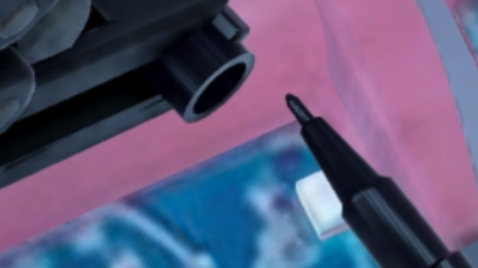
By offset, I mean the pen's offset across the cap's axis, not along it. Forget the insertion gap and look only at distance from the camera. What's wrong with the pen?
Too far from the camera.

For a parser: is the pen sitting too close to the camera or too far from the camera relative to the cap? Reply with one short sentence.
It is too far from the camera.

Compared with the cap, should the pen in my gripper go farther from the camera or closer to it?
It should go closer to the camera.

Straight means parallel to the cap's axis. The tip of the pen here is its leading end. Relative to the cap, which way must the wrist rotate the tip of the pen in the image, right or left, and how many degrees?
Left, 6 degrees

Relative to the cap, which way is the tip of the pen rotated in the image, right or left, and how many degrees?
Right, 6 degrees

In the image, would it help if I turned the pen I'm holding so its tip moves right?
No

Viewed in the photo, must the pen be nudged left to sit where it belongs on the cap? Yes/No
Yes

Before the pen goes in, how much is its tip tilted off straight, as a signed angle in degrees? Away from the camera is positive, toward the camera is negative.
-10°

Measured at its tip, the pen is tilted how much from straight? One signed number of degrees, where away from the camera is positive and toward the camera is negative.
-10°
